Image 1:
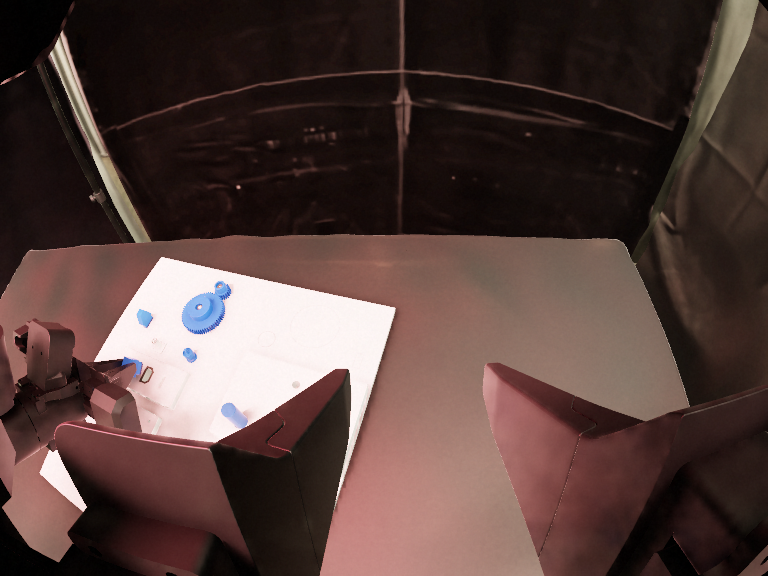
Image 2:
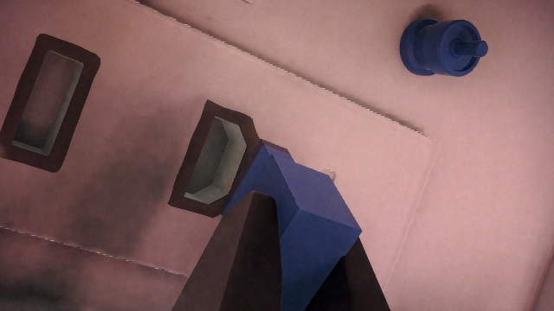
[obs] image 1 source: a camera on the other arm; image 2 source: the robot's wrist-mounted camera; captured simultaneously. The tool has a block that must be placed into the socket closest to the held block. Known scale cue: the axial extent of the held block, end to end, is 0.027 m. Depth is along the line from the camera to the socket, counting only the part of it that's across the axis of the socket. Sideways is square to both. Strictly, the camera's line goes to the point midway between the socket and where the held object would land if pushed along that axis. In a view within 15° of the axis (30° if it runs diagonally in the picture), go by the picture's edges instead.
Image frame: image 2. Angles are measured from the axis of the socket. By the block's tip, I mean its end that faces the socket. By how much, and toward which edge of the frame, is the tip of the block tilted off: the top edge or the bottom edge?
23° toward the top edge
